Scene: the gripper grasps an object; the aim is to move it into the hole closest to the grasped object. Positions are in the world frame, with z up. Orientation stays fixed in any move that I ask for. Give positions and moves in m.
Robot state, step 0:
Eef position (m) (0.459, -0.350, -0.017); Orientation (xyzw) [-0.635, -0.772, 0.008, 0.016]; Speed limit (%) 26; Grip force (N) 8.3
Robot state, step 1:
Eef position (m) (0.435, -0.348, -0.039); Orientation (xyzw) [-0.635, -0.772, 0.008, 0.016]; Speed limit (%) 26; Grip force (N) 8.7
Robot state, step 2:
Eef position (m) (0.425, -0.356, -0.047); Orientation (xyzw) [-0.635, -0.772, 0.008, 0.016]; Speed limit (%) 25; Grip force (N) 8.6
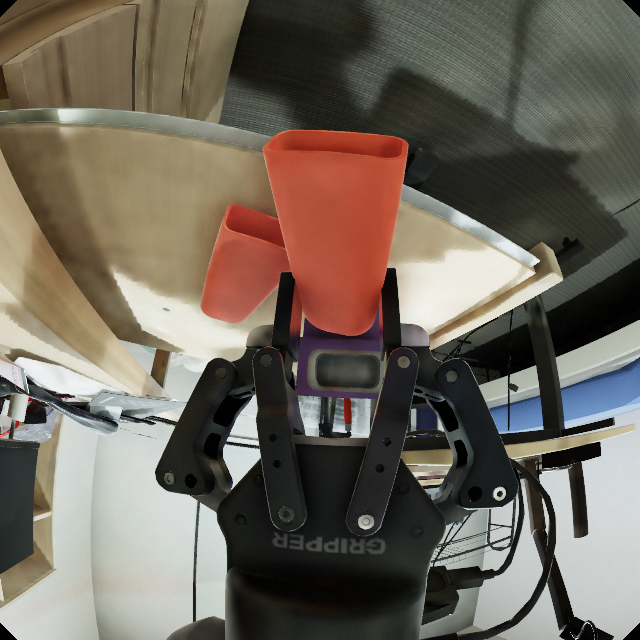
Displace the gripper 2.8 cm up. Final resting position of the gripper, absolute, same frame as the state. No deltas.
(0.425, -0.356, -0.019)
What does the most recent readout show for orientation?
[-0.635, -0.772, 0.008, 0.016]
